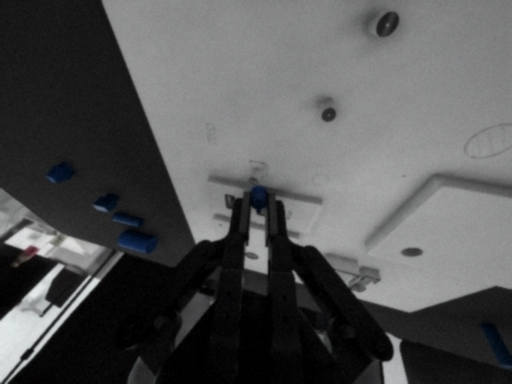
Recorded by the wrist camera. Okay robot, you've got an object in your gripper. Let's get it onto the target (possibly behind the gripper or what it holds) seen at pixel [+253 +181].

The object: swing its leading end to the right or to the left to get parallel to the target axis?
right
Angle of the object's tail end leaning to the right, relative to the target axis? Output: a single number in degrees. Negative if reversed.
12.2
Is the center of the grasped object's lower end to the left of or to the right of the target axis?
right
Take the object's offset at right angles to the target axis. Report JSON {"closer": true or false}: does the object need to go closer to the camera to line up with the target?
{"closer": true}
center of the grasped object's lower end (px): (258, 190)
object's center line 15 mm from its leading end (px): (258, 204)
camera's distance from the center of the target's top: 15.4 cm
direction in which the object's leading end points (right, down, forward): [0.04, -0.76, 0.65]
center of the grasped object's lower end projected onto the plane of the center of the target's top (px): (259, 187)
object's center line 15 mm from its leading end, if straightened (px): (254, 203)
